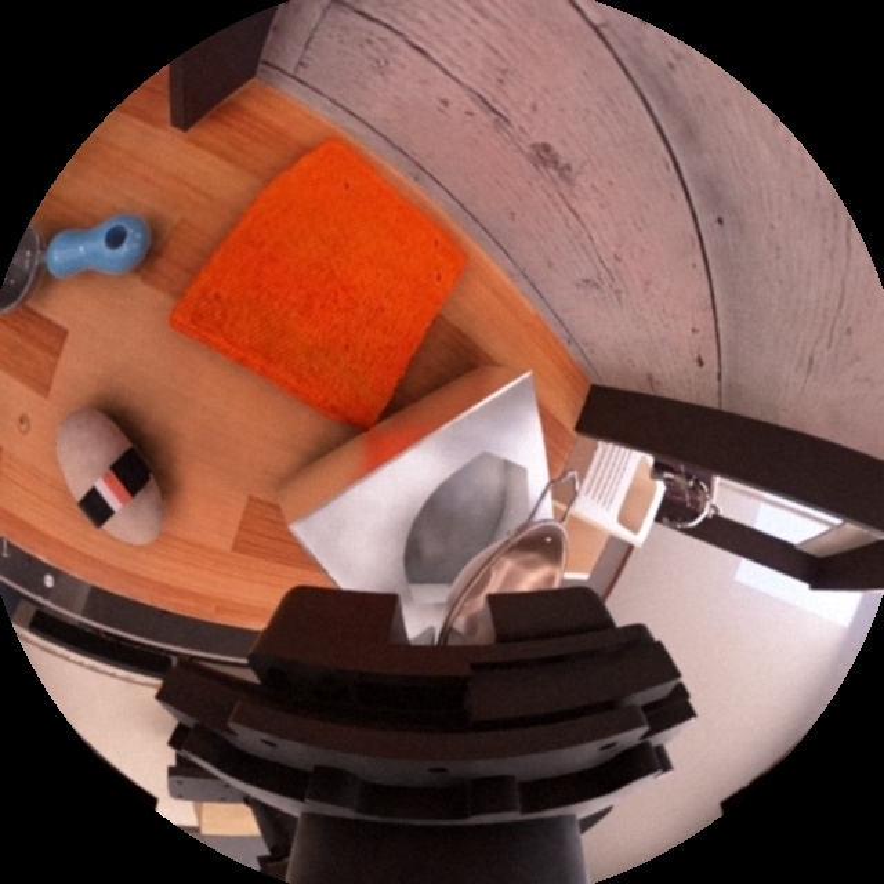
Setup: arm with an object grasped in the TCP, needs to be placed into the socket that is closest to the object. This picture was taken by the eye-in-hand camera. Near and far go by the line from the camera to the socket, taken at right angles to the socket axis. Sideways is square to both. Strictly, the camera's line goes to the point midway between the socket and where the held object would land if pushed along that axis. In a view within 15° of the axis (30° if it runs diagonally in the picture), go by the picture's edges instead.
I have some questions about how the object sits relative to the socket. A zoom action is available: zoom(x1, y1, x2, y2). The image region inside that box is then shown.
zoom(270, 330, 690, 750)
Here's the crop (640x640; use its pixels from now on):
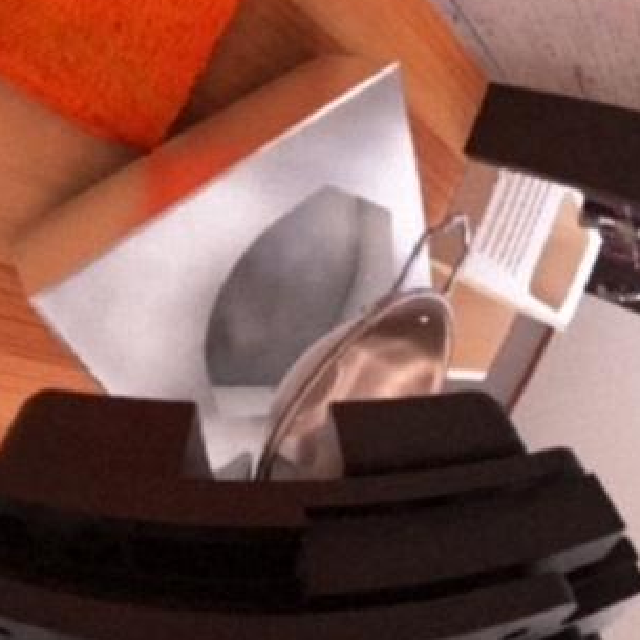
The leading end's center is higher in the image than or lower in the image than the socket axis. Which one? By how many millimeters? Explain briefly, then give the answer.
Leading end at [312, 386], socket at [311, 312]
Gap along the axis ≈ 3.8 mm
Pushed straight in, it lands at [305, 381]
Its miss has a component of 58.8 px toward the bottom of the picture
Scale that way ≈ 2.72 px/mm
Offset = 58.8 / 2.72 = 21.6 mm
Answer: 21.6 mm lower
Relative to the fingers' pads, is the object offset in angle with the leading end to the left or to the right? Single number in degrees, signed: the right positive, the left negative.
-39
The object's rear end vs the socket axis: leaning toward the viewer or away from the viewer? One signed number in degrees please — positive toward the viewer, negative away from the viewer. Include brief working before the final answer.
Leading end at [312, 386]
10 mm back along its center line: [331, 399]
If it were straight, that would be at [329, 400]
The difference has a component of 0.3 px away from the viewer
At about 1.35 px/mm, that's 0.3 / 1.35 = 0.2 mm
Its rear end leans asin(0.2 / 10) = 1° that way, so its leading end points toward the viewer
Answer: -1
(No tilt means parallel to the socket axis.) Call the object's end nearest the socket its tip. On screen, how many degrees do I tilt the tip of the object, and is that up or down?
4°, up
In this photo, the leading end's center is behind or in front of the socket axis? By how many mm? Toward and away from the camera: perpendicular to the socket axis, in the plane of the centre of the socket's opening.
23.8 mm behind
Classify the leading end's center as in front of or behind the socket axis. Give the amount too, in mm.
23.8 mm behind
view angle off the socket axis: 52 degrees
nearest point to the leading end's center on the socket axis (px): [319, 317]
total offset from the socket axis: 32.1 mm
